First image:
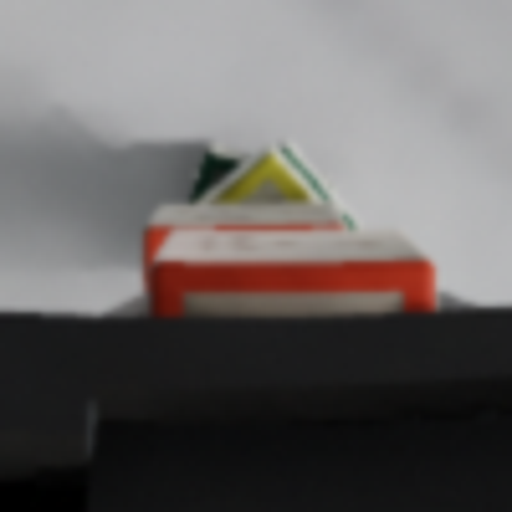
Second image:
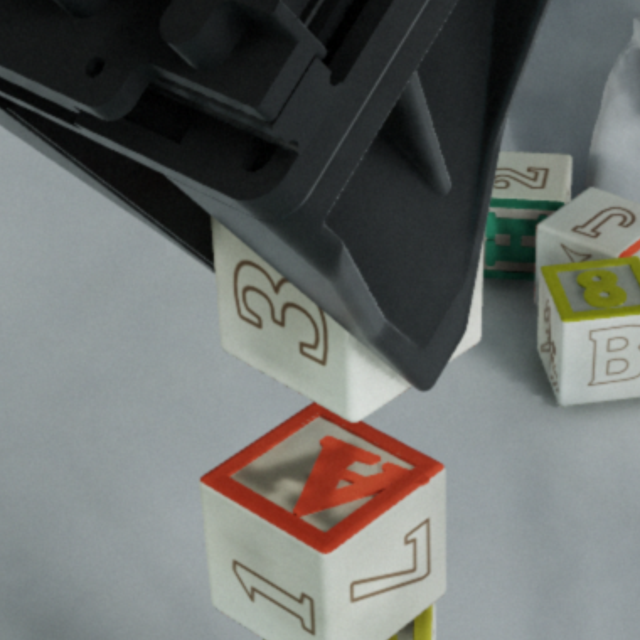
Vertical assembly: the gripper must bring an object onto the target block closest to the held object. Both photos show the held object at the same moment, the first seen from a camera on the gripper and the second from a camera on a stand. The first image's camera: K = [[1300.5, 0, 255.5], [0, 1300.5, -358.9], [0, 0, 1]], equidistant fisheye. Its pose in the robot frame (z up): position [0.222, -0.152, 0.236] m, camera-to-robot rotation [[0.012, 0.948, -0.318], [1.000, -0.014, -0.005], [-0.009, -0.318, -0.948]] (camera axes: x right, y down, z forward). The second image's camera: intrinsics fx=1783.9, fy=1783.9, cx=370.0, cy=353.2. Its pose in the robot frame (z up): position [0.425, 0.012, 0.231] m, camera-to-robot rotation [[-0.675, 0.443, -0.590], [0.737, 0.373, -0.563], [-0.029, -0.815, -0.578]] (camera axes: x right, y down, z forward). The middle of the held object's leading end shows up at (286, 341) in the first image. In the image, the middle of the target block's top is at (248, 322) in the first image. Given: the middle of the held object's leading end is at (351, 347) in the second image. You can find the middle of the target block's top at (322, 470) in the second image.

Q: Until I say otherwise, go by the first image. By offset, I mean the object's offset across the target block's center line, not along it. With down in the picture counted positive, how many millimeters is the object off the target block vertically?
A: -2.8 mm
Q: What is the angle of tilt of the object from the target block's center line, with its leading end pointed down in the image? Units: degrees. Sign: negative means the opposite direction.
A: 0
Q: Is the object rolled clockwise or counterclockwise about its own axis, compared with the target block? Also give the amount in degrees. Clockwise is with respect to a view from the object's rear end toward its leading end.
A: clockwise, 1 deg
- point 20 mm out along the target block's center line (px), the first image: (245, 351)
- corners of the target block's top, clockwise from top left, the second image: (194, 476), (319, 394), (450, 464), (325, 555)
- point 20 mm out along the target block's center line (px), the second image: (317, 374)
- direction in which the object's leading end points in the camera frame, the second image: [0.02, 0.81, 0.58]
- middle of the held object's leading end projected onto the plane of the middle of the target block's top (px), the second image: (356, 475)
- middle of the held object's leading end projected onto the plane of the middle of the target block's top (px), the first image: (284, 304)
